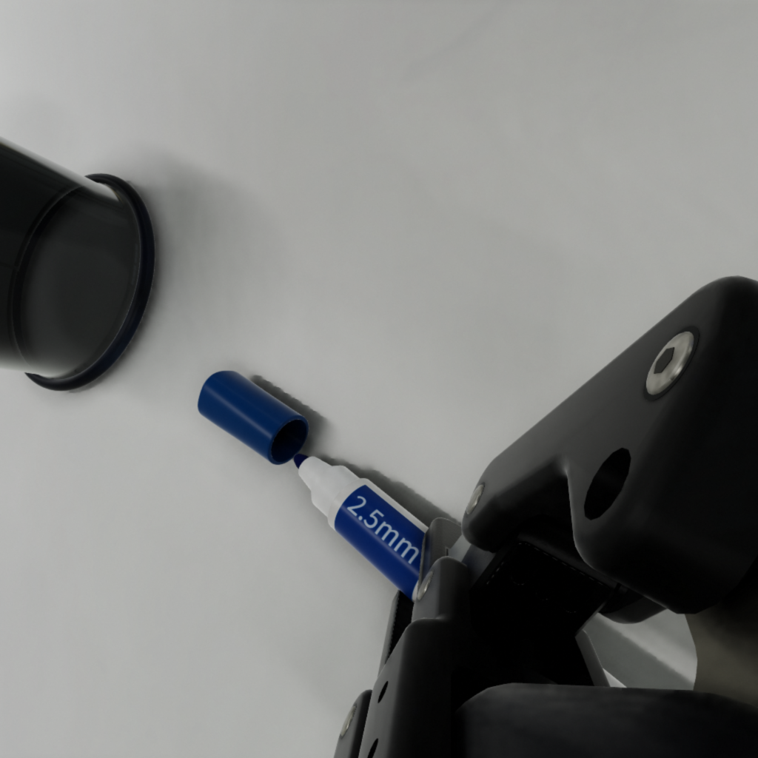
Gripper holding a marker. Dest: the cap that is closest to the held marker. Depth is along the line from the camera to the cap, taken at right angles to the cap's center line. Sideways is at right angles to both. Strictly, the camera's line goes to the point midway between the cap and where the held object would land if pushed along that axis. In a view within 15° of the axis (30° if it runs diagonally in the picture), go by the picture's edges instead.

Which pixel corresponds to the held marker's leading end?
(295, 455)

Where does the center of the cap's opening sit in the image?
(289, 440)

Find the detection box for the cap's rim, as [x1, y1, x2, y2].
[271, 419, 306, 461]

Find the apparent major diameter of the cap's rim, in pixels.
48 px

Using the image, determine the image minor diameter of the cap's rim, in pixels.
26 px

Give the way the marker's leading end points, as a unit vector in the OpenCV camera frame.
[-0.69, -0.44, 0.58]

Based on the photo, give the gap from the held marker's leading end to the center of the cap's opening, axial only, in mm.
3.7 mm

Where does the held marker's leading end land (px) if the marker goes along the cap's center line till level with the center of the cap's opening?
(286, 449)

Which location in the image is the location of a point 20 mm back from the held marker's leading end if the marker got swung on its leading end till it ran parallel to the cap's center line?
(346, 491)

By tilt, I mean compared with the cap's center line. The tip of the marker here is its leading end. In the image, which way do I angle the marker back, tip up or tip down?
Tip down

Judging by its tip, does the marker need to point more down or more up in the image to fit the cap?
down

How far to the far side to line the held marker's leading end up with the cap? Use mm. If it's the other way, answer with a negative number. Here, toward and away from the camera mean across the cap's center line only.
-1.4

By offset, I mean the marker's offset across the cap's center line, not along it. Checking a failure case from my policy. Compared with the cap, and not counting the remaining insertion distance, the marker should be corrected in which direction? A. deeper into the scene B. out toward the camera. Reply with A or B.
B

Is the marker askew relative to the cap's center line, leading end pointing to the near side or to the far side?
Far side

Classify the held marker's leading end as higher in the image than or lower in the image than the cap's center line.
Lower

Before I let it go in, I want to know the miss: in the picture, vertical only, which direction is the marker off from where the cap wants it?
Down

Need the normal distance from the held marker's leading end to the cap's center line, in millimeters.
2.9 mm
